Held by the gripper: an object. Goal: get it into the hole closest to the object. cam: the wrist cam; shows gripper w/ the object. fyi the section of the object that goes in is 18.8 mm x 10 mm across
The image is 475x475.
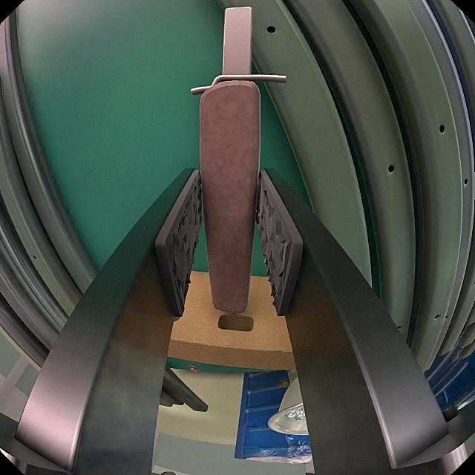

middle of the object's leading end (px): (230, 307)
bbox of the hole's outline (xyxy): [217, 314, 253, 331]
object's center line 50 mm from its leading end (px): (230, 219)
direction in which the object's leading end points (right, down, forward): [-0.02, 0.89, 0.46]
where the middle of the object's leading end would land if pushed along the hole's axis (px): (230, 318)
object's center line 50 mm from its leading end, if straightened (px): (229, 220)
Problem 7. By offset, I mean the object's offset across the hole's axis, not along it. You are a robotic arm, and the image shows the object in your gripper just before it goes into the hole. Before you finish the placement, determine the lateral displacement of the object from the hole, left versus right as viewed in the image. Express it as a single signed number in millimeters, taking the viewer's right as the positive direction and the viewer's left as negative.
-2.8 mm
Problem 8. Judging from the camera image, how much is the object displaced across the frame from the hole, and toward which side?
2.8 mm toward the left
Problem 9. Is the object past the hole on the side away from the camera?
Yes
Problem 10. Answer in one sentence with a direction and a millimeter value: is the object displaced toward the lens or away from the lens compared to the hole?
It is displaced 3.0 mm away from the lens.
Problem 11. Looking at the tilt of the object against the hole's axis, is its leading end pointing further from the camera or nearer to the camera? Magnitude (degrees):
nearer, 2°
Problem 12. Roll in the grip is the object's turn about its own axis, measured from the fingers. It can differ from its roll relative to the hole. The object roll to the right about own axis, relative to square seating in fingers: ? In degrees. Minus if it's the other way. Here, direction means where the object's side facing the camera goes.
-12
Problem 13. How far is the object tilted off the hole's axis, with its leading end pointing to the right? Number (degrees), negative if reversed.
0
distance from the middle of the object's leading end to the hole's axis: 4.2 mm
